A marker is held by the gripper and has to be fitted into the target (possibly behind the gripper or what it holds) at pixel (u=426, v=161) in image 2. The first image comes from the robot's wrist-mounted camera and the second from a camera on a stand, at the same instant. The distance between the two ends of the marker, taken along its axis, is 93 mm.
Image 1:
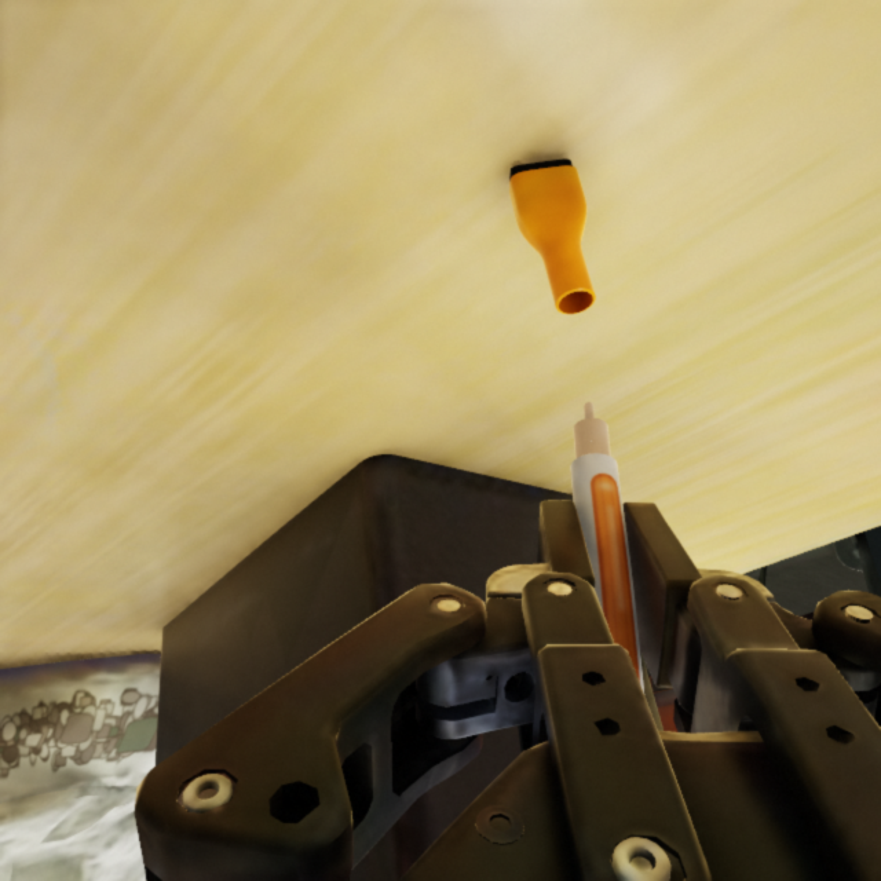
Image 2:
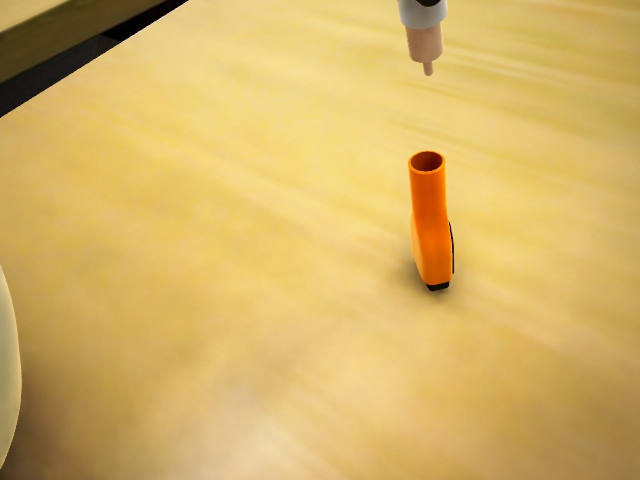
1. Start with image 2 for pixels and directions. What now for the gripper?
Tilt the marker's back end 4° right and 11° farther from the camera, pivoting on its leading end. Move the marker 2 mm left and 3 mm farther from the camera. Then push it straight in.
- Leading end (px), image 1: [588, 402]
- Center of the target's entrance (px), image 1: [575, 302]
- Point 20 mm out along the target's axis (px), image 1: [593, 367]
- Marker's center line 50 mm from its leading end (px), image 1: [606, 600]
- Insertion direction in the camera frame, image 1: [-0.13, -0.87, 0.48]
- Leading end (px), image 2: [429, 75]
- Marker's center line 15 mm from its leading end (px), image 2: [422, 23]
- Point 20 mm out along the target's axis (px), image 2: [423, 100]
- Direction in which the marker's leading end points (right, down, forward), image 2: [0.25, 0.53, 0.81]
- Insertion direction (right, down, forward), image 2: [0.17, 0.68, 0.71]
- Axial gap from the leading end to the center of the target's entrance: 29 mm
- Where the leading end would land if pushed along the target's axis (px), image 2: [433, 167]
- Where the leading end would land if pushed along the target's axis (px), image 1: [562, 306]
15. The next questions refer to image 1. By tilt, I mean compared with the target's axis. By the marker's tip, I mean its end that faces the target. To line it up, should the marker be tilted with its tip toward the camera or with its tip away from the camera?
Tilt it 9° with its tip toward the camera.
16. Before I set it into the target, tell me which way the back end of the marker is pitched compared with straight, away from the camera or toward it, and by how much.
Toward the camera by 9°
